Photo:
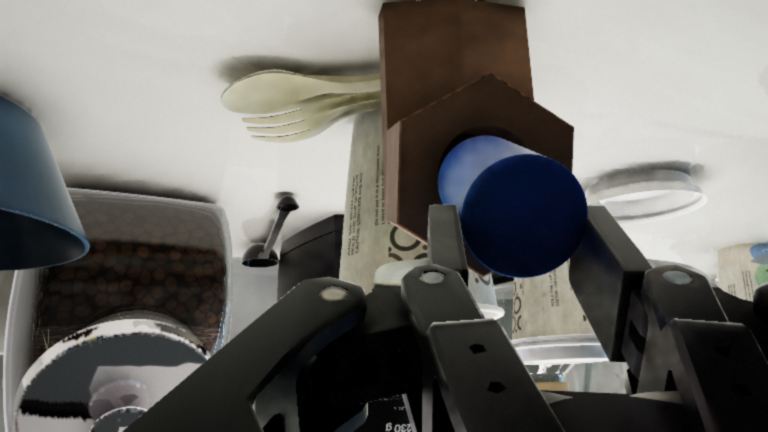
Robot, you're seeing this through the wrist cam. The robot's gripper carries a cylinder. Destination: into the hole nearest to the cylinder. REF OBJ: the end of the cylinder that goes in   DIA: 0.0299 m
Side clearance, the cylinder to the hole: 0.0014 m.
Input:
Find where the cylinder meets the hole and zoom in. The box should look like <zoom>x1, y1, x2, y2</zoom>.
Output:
<zoom>370, 20, 590, 240</zoom>
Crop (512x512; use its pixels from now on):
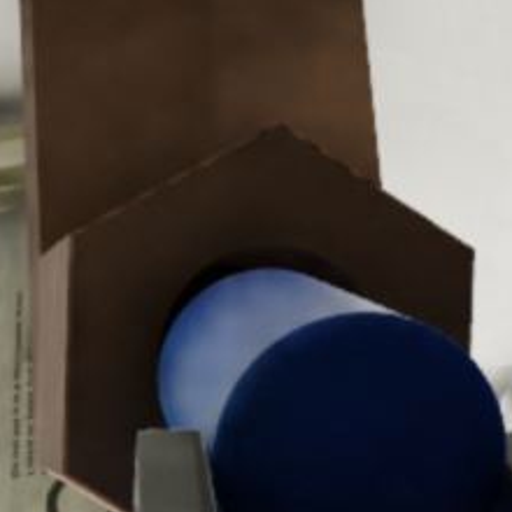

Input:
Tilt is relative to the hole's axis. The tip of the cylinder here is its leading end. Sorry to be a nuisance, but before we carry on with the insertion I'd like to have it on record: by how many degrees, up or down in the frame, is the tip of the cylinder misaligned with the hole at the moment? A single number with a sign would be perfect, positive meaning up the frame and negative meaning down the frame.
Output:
+8.8°

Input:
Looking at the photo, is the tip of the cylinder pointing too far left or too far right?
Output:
It's pointing too far right.

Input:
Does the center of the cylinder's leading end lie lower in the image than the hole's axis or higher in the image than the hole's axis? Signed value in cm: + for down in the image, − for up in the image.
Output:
0.23
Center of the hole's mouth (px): [272, 361]
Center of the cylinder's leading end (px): [265, 376]
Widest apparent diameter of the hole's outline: 230 px
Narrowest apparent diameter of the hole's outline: 225 px
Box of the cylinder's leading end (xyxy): [157, 268, 372, 482]
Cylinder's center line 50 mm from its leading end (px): [339, 443]
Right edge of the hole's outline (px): [384, 361]
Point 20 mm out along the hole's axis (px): [311, 357]
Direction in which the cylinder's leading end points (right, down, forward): [-0.01, -0.19, 0.98]

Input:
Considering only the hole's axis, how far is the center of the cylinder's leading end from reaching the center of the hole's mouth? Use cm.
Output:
Can't tell exactly when looking along the axis: roughly 0.00 to 2.40 cm. A side view would settle it.
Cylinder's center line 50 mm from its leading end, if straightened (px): [383, 371]
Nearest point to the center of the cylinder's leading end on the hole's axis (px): [282, 360]
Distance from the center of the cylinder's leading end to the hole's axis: 0.33 cm
